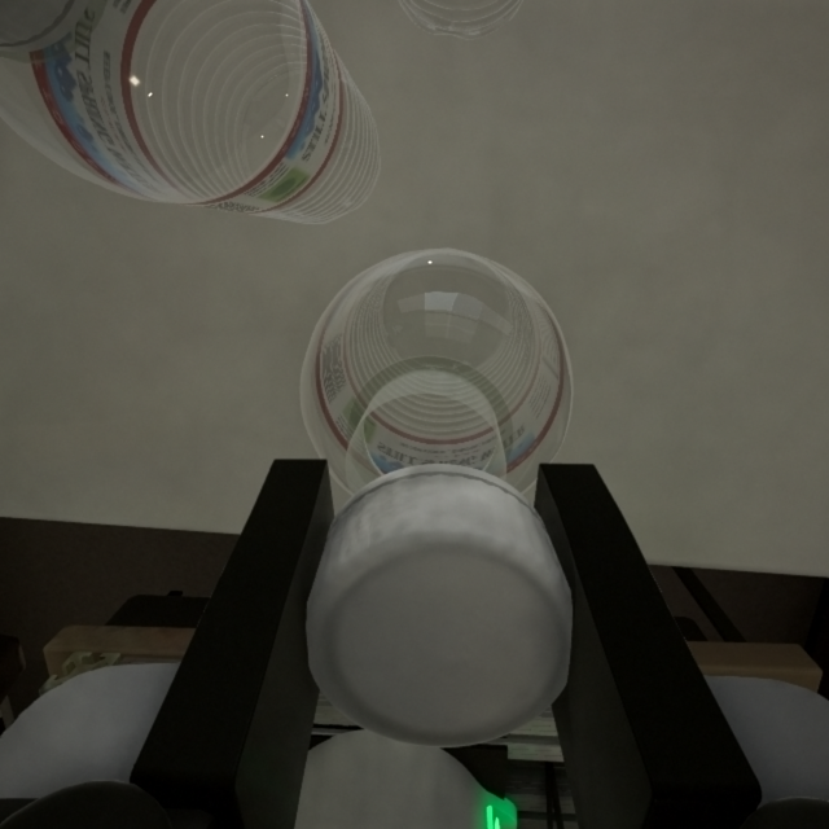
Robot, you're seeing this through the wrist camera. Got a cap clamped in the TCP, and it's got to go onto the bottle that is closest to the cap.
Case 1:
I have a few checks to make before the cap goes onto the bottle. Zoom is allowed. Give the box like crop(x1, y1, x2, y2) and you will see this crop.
crop(220, 230, 720, 730)
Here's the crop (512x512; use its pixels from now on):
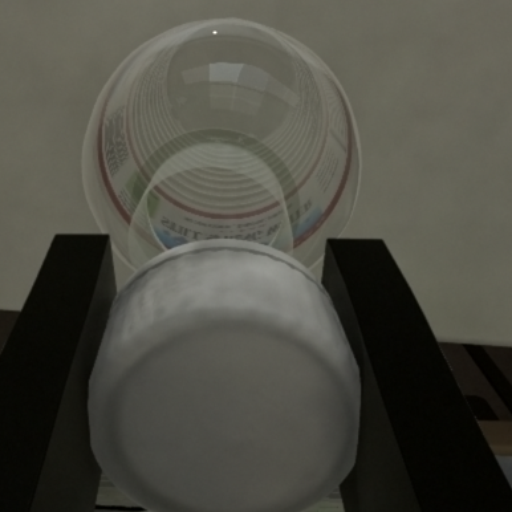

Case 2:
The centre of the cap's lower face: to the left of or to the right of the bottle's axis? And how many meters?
0.0027 m right

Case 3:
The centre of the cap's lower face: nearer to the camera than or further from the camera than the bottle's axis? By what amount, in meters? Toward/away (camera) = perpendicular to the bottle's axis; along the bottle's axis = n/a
0.0057 m further

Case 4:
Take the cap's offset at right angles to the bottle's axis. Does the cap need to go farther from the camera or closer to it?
Closer to the camera, by 5.7 mm.

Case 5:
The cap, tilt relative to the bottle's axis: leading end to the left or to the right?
left

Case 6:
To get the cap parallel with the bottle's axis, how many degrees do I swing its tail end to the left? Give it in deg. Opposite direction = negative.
3

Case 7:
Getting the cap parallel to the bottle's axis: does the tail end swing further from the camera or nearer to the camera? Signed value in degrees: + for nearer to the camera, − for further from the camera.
0

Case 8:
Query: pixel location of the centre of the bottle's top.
(214, 213)

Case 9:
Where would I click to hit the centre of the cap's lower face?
(221, 342)

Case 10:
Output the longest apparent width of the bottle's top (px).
172

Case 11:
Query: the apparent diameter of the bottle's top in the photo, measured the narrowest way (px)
160

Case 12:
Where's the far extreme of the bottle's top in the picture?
(207, 290)

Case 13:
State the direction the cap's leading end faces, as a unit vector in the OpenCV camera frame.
[0.02, -0.31, 0.95]

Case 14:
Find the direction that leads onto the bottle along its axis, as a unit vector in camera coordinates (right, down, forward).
[0.07, -0.31, 0.95]

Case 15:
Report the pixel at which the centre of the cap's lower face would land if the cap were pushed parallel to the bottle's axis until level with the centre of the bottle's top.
(226, 245)

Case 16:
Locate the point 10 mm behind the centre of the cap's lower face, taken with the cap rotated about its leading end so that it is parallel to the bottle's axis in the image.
(218, 397)
